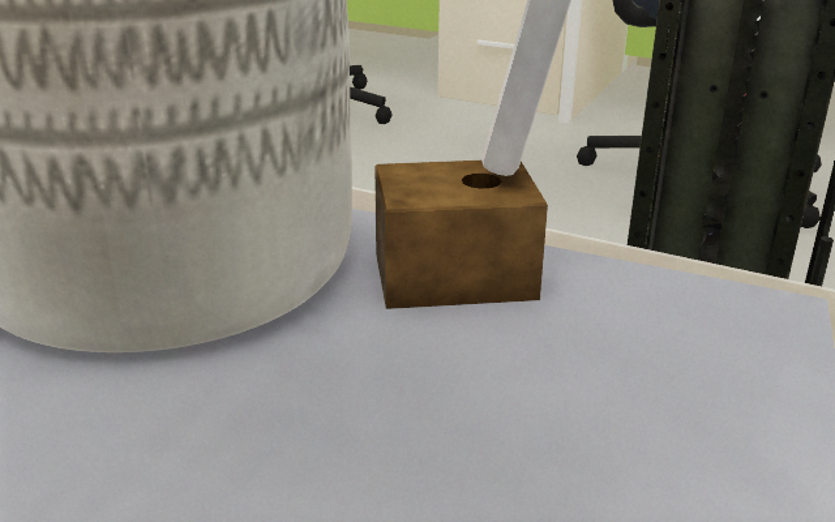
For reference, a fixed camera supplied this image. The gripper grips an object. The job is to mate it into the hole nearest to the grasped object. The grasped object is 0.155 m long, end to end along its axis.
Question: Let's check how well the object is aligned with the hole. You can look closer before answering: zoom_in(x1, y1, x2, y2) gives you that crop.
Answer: zoom_in(440, 40, 620, 220)
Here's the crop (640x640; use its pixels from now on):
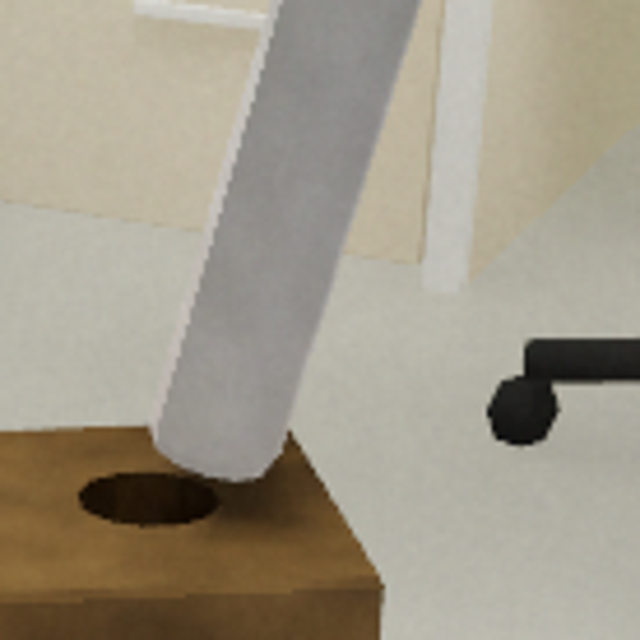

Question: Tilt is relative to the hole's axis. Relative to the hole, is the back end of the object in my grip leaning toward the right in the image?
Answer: Yes

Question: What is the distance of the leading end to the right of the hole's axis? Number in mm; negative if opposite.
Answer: 3.4

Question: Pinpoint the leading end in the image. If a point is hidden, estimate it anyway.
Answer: (208, 458)

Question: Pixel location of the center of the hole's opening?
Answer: (148, 498)

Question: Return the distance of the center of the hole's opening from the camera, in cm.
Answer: 19.2 cm

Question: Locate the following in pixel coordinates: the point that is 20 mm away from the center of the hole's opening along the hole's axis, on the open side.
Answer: (162, 173)

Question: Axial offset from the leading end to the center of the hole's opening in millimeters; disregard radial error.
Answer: 3.1 mm

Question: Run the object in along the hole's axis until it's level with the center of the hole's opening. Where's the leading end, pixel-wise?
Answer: (205, 505)

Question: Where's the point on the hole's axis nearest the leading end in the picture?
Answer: (150, 451)

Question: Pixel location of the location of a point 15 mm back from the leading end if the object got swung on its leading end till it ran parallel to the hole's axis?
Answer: (221, 212)

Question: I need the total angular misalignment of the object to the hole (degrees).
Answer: 13
